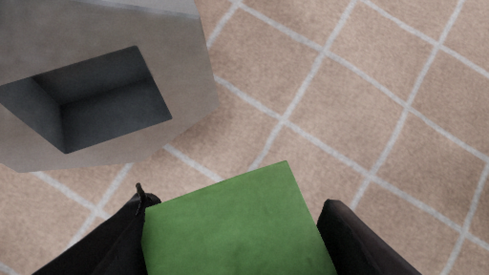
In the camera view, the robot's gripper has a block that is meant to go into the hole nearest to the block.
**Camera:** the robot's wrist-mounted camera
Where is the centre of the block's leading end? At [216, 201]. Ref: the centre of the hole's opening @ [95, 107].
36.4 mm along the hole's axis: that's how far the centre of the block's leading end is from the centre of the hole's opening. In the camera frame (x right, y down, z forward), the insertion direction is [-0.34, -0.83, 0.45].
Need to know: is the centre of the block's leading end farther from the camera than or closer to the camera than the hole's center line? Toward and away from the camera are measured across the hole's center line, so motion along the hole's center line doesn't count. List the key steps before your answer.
Leading end at [216, 201], hole at [95, 107]
Gap along the axis ≈ 36.4 mm
Pushed straight in, it lands at [180, 93]
Its miss has a component of 3.1 px farther from the camera
Scale that way ≈ 2.1 px/mm
Offset = 3.1 / 2.1 = 1.5 mm
Answer: Farther
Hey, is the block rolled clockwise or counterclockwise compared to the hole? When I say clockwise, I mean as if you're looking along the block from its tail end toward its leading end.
Clockwise
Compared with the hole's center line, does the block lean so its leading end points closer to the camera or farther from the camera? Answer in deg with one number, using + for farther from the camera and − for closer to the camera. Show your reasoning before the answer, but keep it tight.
Leading end at [216, 201]
10 mm back along its center line: [228, 239]
If it were straight, that would be at [228, 238]
The difference has a component of 0.5 px farther from the camera
At about 1.05 px/mm, that's 0.5 / 1.05 = 0.5 mm
Its tail end leans asin(0.5 / 10) = 3° that way, so its leading end points closer to the camera
Answer: -3
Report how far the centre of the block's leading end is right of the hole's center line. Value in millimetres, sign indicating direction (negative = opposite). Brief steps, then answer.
Leading end at [216, 201], hole at [95, 107]
Gap along the axis ≈ 36.4 mm
Pushed straight in, it lands at [180, 93]
Its miss has a component of 86.2 px right
Scale that way ≈ 3.51 px/mm
Offset = 86.2 / 3.51 = 24.6 mm
Answer: 24.6
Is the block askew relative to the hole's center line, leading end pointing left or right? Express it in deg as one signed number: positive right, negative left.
-1
